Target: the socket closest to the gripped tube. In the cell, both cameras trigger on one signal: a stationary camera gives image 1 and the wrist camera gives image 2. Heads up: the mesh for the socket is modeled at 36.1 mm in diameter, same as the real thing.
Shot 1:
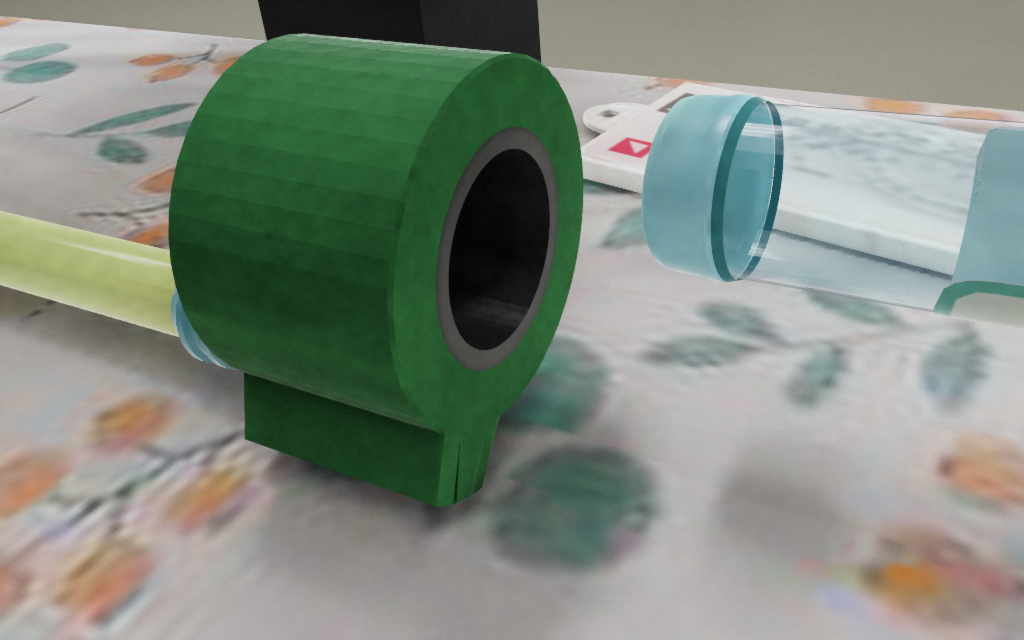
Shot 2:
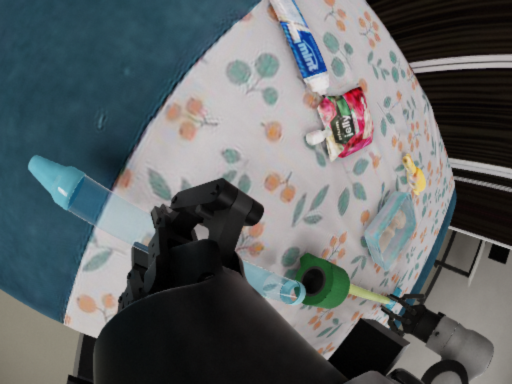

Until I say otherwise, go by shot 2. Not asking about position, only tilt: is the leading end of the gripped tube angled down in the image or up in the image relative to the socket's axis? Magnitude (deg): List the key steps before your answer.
Leading end at x=296, y=294
50 mm back along its center line: x=270, y=285
If it were straight, that would be at x=268, y=286
The difference has a component of 1.2 px up in the image
At about 0.86 px/mm, that's 1.2 / 0.86 = 1.4 mm
Its tail end leans asin(1.4 / 50) = 2° that way, so its leading end points down in the image
Answer: Down, 2°

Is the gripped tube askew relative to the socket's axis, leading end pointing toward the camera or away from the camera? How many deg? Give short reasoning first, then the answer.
If it were straight, the gripped tube would be seen about 42° from end-on
It's seen about 38° from end-on
Its tail end leans 42 - 38 = 4° toward the camera, so its leading end points away from the camera
Answer: Away, 4°

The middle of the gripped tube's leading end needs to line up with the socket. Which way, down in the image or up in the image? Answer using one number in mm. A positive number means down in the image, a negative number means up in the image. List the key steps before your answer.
Leading end at x=296, y=294, socket at x=312, y=281
Gap along the axis ≈ 23.8 mm
Pushed straight in, it lands at x=307, y=296
Its miss has a component of 16.5 px down in the image
Scale that way ≈ 0.73 px/mm
Offset = 16.5 / 0.73 = 22.6 mm
Answer: -22.6
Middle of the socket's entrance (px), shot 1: x=503, y=251
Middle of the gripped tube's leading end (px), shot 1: x=674, y=182
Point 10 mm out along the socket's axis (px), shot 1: x=553, y=261
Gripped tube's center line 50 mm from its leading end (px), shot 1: x=981, y=220
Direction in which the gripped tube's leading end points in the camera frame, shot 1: [-0.85, -0.19, 0.50]
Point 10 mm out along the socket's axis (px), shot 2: x=308, y=279
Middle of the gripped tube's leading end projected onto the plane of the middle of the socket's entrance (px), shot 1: x=555, y=164

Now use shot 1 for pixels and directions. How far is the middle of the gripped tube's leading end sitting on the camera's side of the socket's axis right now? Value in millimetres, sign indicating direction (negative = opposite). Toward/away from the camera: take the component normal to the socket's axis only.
-14.9

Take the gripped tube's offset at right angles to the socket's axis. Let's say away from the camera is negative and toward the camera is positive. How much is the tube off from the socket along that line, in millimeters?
-14.9 mm
